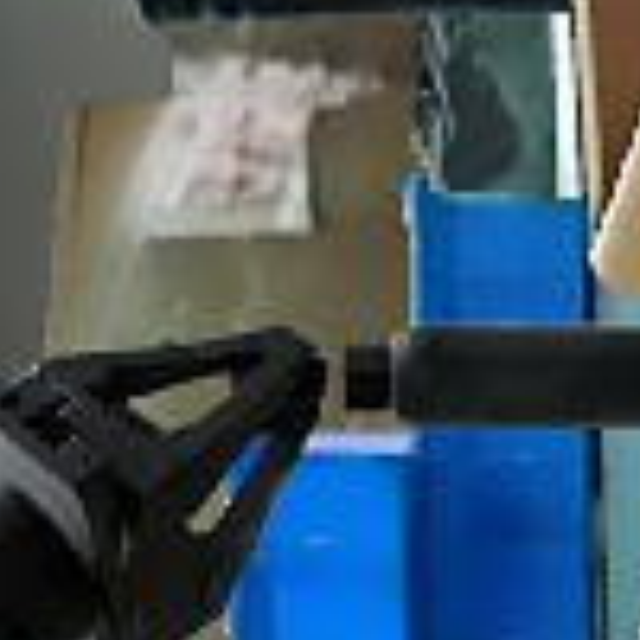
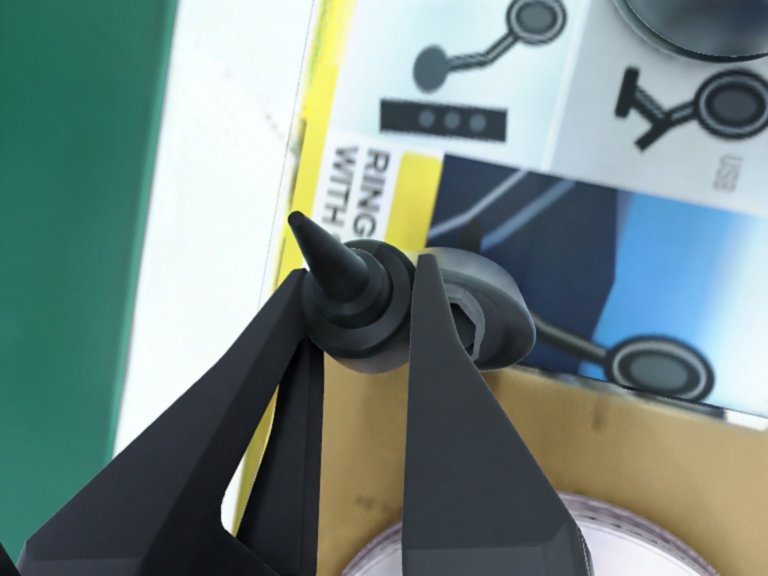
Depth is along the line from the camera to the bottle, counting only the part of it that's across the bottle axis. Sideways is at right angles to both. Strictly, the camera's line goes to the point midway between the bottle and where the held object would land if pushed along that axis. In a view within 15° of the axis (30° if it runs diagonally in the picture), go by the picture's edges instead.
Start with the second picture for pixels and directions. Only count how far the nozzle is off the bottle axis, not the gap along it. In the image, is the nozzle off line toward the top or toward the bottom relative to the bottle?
Toward the top
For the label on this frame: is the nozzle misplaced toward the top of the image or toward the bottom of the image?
Top
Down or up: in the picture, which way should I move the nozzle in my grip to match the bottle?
down
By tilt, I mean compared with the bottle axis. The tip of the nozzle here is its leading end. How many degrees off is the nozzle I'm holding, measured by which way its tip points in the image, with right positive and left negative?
5°
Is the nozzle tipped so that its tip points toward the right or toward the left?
Its tip points toward the right.
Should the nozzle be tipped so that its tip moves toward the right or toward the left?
Its tip should move toward the left.
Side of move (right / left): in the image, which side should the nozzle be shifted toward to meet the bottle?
Right
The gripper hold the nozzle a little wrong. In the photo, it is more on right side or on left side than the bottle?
Left side
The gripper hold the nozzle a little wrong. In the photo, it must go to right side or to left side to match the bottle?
Right side
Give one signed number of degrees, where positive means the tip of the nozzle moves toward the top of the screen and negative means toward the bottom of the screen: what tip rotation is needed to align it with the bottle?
27
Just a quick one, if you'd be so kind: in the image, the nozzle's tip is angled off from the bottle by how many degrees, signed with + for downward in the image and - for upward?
+27°
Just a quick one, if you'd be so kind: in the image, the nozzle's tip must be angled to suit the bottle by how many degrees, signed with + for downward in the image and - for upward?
-27°
